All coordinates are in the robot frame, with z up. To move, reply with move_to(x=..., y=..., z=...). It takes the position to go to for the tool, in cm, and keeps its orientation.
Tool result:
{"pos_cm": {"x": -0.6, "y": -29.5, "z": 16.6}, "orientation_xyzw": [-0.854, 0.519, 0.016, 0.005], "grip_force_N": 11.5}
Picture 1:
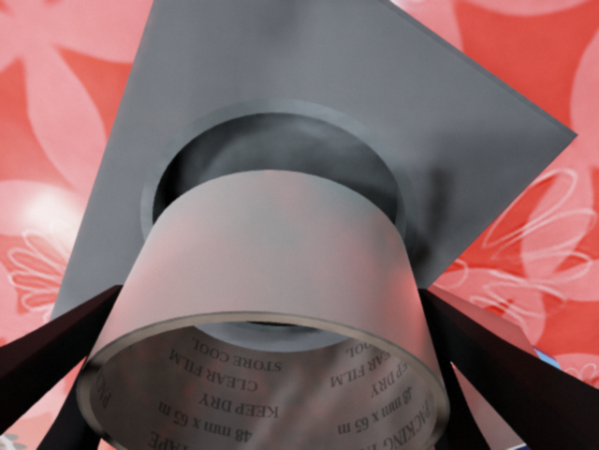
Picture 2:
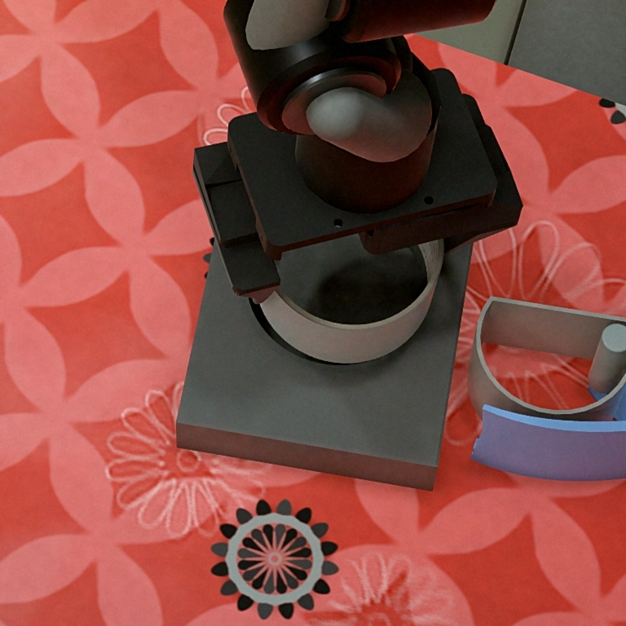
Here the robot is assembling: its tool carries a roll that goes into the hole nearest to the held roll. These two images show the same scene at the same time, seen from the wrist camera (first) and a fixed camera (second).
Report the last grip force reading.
11.5 N
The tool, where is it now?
{"x": -0.6, "y": -29.5, "z": 16.6}
